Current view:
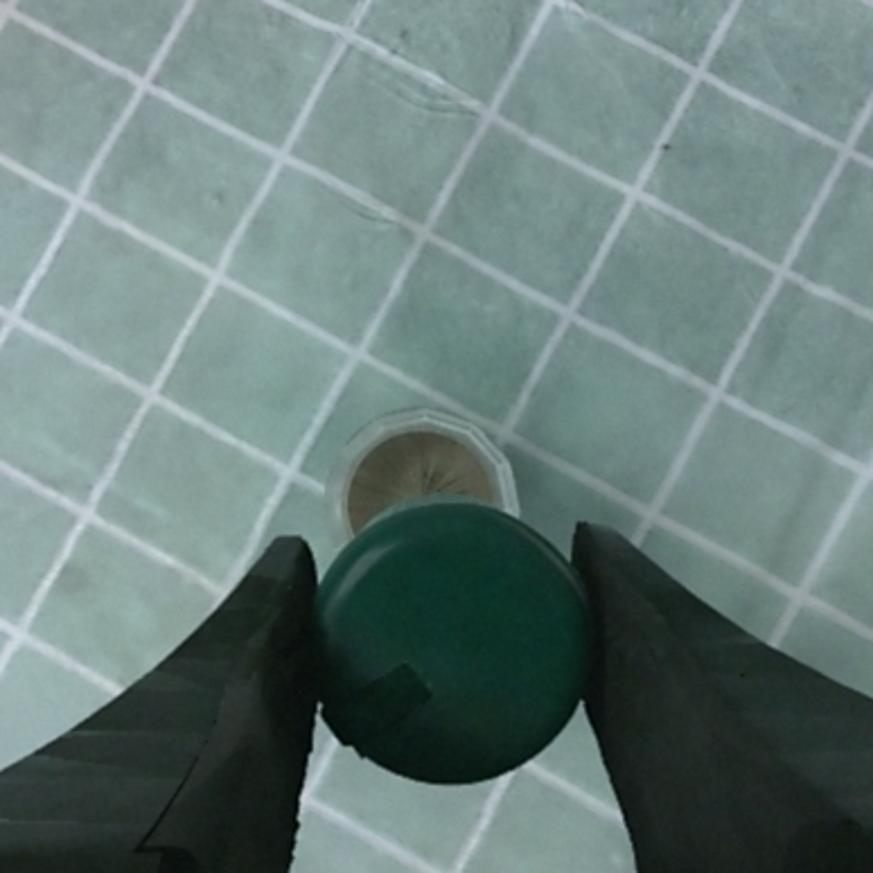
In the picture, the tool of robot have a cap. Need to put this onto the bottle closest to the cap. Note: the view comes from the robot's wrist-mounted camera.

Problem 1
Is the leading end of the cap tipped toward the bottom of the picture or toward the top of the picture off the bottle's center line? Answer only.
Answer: up
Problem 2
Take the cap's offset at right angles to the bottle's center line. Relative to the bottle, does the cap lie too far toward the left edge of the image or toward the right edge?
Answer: It lies too far toward the right edge.
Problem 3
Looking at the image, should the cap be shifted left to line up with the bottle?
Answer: Yes
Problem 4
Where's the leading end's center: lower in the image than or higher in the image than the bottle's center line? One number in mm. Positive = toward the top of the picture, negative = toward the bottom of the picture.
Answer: -14
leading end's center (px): [443, 599]
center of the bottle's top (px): [419, 506]
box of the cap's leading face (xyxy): [335, 492, 551, 703]
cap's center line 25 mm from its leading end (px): [446, 661]
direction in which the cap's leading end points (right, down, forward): [0.02, -0.11, 0.99]
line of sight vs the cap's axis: 17.3°
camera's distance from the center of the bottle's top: 12.4 cm
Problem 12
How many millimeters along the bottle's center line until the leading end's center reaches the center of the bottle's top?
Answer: Unclear from nearly end-on: about 0 to 8 mm. A side view would help.
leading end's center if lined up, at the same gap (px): [419, 507]
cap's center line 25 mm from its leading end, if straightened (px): [446, 633]
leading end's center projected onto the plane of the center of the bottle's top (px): [443, 596]
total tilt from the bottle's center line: 7.9°
